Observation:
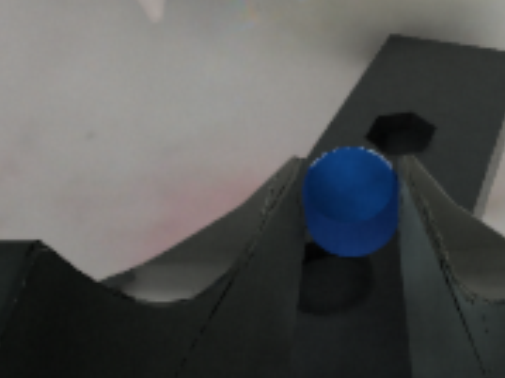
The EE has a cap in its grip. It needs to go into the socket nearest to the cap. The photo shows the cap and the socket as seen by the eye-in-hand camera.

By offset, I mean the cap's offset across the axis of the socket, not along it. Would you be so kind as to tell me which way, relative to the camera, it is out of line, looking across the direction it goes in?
Toward the camera
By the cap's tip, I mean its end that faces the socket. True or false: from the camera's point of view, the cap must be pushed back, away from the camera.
True
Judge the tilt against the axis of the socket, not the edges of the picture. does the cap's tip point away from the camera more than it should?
yes
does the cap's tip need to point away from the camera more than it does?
no
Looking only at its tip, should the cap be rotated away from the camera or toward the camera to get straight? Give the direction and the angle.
Toward the camera, 15°
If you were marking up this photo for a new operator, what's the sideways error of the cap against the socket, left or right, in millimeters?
Right, 7.9 mm
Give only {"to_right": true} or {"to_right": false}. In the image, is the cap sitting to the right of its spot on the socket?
{"to_right": true}
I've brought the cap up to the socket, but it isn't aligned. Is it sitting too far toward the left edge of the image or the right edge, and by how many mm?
The right edge, 7.9 mm
